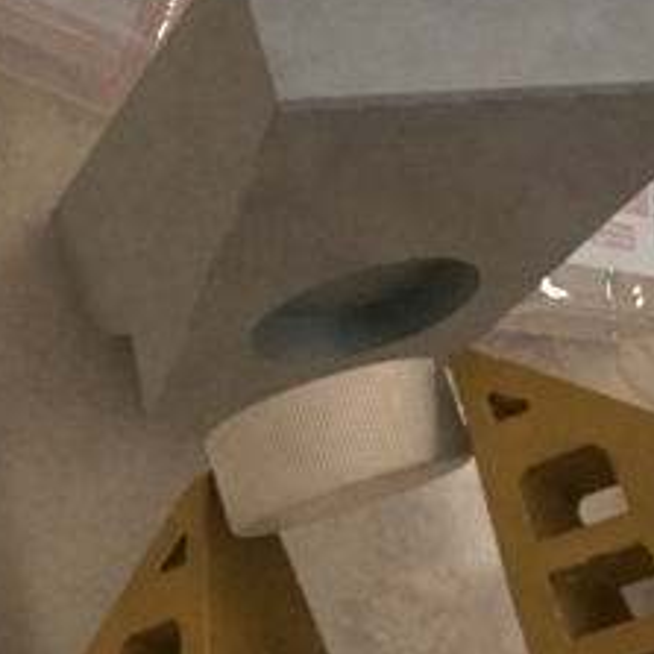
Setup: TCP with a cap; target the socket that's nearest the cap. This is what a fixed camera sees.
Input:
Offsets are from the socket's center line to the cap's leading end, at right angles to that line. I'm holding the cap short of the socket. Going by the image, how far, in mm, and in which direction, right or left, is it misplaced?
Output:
9.6 mm, left
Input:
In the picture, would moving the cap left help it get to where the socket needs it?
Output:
No
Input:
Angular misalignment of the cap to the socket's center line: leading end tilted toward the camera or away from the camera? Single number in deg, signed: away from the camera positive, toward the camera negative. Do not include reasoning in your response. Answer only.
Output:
-4
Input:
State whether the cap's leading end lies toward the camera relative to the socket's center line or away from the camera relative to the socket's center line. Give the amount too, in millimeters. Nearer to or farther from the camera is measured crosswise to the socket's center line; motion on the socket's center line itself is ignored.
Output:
1.9 mm toward
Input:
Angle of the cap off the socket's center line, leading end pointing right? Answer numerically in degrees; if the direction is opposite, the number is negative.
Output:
-2
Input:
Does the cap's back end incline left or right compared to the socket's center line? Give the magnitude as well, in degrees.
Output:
2° right
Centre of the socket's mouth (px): (366, 314)
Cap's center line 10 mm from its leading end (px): (347, 473)
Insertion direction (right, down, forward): [-0.25, -0.87, 0.43]
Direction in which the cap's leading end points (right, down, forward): [-0.29, -0.88, 0.37]
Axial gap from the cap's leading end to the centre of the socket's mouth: 12.3 mm
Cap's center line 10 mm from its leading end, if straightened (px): (344, 474)
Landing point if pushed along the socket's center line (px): (304, 328)
